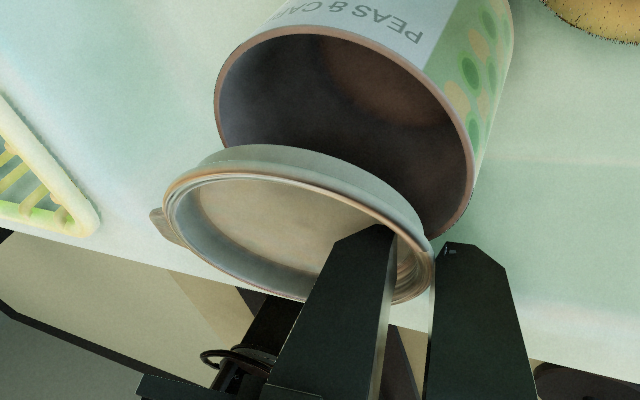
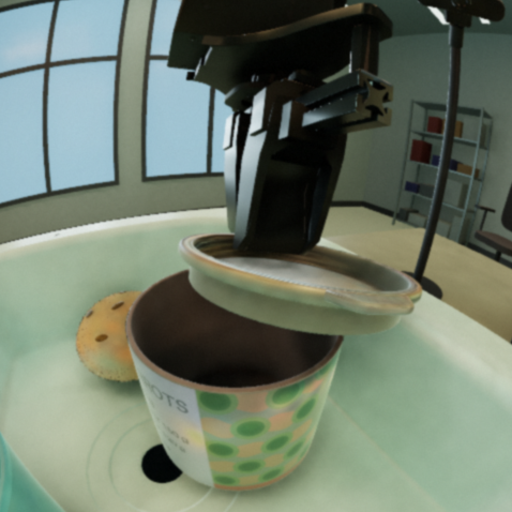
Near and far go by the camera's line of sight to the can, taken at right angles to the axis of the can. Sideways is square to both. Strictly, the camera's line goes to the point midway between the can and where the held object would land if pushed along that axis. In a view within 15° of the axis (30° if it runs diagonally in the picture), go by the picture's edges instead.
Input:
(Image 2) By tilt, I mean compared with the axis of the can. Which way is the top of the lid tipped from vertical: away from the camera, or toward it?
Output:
away

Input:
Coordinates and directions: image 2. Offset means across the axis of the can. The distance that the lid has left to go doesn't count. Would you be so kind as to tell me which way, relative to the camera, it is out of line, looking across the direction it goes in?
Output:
Away from the camera

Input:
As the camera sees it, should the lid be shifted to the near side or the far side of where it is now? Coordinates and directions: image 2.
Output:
the near side

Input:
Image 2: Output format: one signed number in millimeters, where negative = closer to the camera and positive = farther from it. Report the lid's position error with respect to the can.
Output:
1

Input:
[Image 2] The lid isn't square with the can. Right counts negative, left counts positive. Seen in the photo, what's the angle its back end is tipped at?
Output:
-5°

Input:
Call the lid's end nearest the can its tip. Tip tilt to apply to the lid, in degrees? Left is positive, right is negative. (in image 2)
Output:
-5°

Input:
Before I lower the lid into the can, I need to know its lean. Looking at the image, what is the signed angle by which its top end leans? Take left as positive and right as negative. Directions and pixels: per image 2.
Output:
-5°

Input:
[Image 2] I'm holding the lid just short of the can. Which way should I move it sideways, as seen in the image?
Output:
Left.

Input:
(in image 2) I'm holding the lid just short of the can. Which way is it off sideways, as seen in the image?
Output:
Right.

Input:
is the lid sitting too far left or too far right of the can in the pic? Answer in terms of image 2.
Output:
too far right
